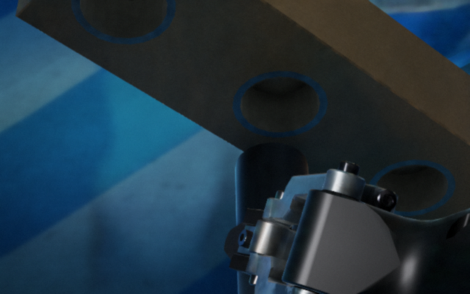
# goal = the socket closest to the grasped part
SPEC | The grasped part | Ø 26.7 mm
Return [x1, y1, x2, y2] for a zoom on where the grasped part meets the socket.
[160, 30, 370, 240]
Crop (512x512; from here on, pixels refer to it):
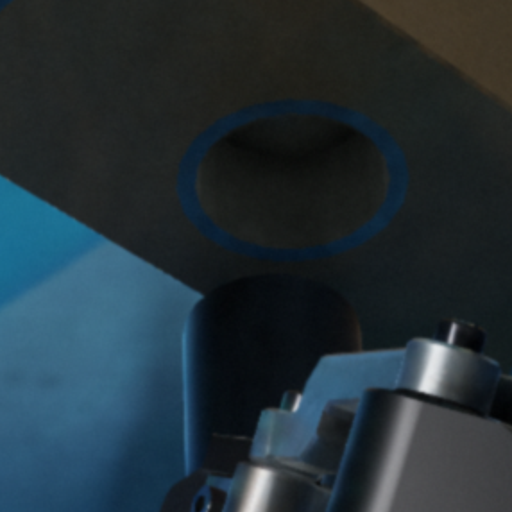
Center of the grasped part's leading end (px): (271, 333)
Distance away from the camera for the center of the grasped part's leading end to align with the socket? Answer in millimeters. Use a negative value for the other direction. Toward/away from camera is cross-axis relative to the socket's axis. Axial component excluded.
-16.7
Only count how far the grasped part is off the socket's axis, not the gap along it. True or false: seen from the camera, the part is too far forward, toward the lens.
False
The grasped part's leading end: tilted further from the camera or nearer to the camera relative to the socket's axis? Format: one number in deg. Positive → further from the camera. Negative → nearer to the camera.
0
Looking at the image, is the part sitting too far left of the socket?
Yes
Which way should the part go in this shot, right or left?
It should go right.
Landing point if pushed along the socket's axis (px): (268, 259)
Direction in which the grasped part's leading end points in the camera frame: [-0.02, -0.74, 0.68]
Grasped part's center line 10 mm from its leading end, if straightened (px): (273, 384)
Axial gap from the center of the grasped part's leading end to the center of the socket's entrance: 15.4 mm
